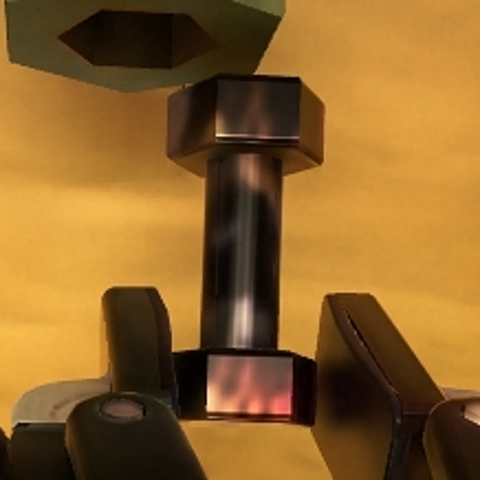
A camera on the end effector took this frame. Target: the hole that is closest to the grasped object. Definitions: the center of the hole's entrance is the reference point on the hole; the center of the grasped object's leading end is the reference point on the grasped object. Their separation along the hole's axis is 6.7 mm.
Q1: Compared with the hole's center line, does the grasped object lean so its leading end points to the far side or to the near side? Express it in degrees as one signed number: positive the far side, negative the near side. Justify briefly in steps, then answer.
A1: Leading end at (246, 92)
30 mm back along its center line: (240, 298)
If it were straight, that would be at (240, 297)
The difference has a component of 1.0 px to the far side
At about 1.31 px/mm, that's 1.0 / 1.31 = 0.8 mm
Its back end leans asin(0.8 / 30) = 2° that way, so its leading end points to the near side
Answer: -2
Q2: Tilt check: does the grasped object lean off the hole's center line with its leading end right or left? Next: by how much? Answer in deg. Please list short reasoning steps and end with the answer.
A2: Leading end at (246, 92)
30 mm back along its center line: (240, 298)
If it were straight, that would be at (240, 297)
The difference has a component of 0.1 px left
At about 7.05 px/mm, that's 0.1 / 7.05 = 0.0 mm
Its back end leans asin(0.0 / 30) = 0° that way
Answer: 0°
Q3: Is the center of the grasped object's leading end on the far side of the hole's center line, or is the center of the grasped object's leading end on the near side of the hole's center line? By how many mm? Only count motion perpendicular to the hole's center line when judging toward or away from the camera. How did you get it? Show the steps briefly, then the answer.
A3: Leading end at (246, 92), hole at (138, 41)
Gap along the axis ≈ 6.7 mm
Pushed straight in, it lands at (248, 47)
Its miss has a component of 5.0 px to the far side
Scale that way ≈ 2.72 px/mm
Offset = 5.0 / 2.72 = 1.8 mm
Answer: Far side, 1.8 mm
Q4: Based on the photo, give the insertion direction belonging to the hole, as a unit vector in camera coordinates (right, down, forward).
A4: [0.04, -1.00, 0.07]
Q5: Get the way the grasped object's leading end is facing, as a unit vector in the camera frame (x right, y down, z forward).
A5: [0.04, -1.00, 0.05]
